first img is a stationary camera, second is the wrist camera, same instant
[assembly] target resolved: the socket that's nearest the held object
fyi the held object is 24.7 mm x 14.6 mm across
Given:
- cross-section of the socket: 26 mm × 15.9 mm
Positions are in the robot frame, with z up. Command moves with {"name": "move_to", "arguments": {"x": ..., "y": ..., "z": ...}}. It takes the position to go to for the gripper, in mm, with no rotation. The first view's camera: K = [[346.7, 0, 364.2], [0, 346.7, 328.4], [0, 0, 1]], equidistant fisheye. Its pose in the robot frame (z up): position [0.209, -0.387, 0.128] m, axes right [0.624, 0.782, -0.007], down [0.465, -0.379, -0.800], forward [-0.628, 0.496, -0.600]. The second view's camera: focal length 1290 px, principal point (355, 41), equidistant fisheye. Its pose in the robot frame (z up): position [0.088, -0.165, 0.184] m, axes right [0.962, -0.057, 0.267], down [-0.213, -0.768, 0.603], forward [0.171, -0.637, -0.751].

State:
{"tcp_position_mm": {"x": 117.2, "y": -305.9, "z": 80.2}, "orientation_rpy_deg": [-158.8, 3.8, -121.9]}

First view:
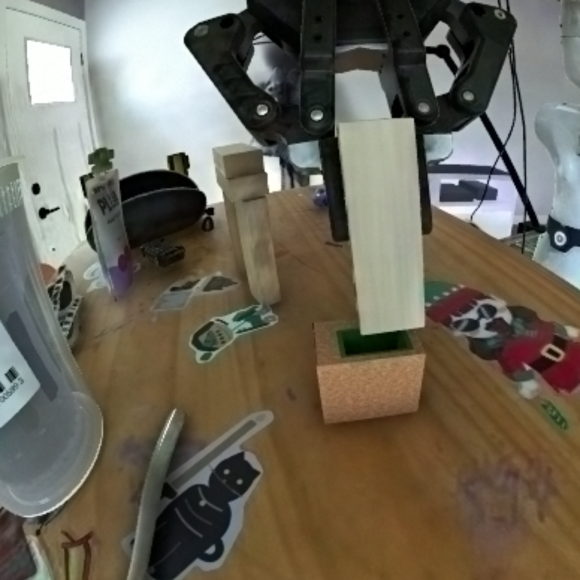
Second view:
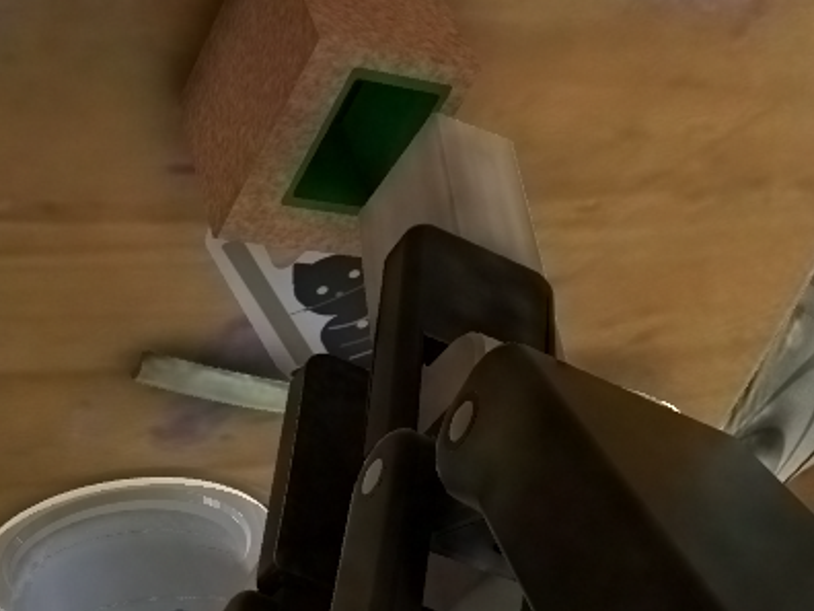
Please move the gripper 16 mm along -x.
{"name": "move_to", "arguments": {"x": 101.2, "y": -305.9, "z": 80.2}}
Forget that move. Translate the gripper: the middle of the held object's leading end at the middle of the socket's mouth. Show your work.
Now at {"x": 117.2, "y": -305.9, "z": 80.2}
Move by {"x": -7.8, "y": -1.8, "z": -12.1}
x: 117.2 - 7.8 = 109.4
y: -305.9 - 1.8 = -307.7
z: 80.2 - 12.1 = 68.1
Answer: {"name": "move_to", "arguments": {"x": 109.4, "y": -307.7, "z": 68.1}}
